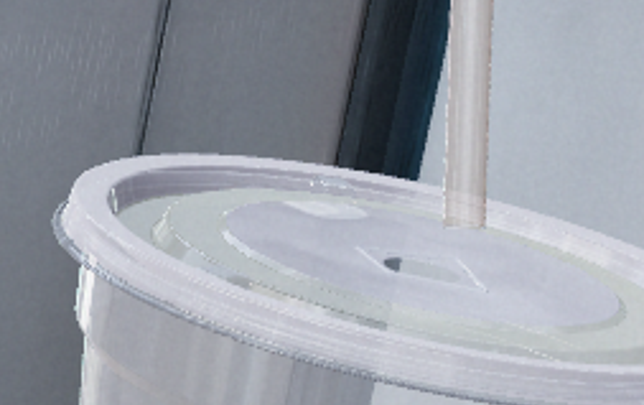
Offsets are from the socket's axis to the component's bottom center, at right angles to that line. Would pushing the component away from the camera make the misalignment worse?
No
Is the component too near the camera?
Yes
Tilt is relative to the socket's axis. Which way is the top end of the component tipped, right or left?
It's tipped left.
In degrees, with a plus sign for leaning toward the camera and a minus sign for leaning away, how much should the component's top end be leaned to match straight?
+7.3°
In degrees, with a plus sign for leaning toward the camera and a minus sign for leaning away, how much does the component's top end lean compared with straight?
-7.3°
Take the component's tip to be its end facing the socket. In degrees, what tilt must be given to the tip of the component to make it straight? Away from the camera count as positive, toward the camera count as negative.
+7.3°
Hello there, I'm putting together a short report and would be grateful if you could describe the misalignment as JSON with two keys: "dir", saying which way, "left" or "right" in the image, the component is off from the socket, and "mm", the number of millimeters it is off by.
{"dir": "right", "mm": 3}
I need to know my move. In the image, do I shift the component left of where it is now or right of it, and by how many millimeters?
Left of it, 3 mm
